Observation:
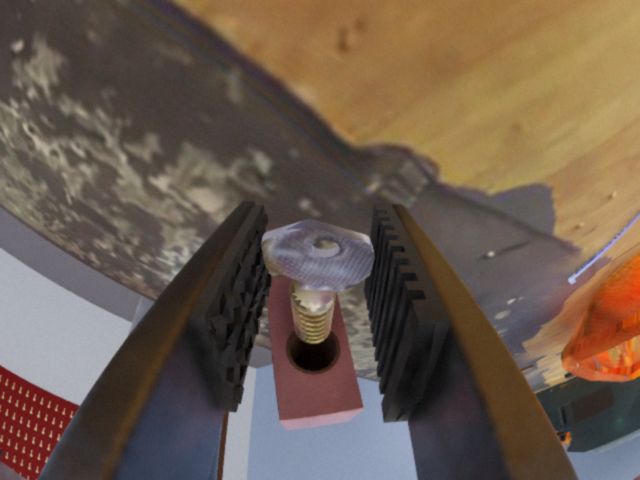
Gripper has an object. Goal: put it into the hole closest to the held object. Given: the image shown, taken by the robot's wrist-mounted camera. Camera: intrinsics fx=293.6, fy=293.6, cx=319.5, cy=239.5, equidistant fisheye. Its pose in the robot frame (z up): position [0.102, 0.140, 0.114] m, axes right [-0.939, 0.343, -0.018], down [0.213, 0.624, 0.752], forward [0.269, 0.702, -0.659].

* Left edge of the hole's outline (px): (289,346)

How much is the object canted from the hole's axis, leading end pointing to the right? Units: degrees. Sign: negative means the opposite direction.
1

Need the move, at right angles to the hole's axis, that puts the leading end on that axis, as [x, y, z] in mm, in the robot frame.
[-0.4, 0.2, 6.4]
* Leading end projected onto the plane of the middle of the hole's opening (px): (312,331)
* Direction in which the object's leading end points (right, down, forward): [-0.02, 0.61, 0.79]

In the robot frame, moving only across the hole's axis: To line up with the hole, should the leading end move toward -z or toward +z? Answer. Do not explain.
+z

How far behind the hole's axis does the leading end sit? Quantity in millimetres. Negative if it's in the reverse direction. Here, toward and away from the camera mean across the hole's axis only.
6.4

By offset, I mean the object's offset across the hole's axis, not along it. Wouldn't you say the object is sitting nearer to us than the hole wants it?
No
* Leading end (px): (312,328)

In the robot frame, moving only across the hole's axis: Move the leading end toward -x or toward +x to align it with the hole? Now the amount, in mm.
0.4 mm -x

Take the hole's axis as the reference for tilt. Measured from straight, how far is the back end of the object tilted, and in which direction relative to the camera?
3°, toward the camera
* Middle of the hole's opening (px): (313,348)

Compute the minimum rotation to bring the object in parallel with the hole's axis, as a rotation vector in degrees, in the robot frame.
[3, -1, -1]

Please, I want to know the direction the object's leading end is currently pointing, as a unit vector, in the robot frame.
[0.37, 0.93, -0.06]
